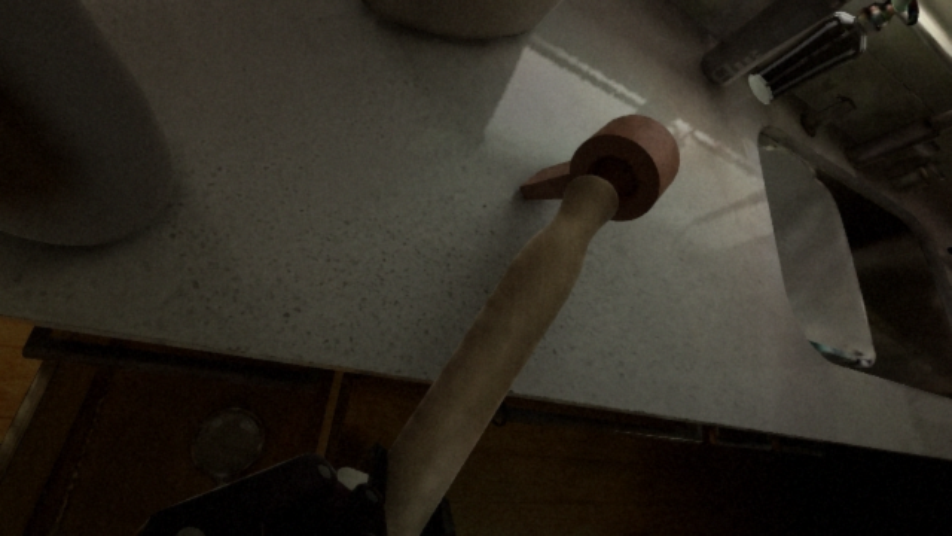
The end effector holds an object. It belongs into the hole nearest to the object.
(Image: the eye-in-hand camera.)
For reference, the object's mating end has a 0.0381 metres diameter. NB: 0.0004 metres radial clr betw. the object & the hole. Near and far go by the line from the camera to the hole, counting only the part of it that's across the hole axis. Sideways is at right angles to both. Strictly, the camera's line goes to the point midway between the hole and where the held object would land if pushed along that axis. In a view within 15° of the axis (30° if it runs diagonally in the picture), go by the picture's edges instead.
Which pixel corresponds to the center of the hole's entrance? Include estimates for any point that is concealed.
[610, 180]
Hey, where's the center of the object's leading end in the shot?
[593, 195]
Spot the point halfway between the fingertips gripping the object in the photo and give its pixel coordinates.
[397, 487]
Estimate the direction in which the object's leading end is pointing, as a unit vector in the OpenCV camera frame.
[0.53, -0.68, 0.50]
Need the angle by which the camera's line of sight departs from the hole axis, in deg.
36.2°
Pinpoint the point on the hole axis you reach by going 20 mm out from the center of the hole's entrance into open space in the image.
[597, 193]
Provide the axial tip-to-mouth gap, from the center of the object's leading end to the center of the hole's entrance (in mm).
21 mm
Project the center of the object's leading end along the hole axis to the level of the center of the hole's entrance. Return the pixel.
[607, 181]
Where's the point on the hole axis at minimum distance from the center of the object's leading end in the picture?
[596, 194]
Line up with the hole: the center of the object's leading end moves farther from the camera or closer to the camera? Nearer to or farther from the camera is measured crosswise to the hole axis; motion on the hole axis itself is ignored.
closer
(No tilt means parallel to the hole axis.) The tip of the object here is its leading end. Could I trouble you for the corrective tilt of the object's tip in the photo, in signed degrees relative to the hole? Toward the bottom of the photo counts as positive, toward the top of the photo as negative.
+8.8°
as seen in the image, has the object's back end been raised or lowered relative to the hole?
it's been lowered.
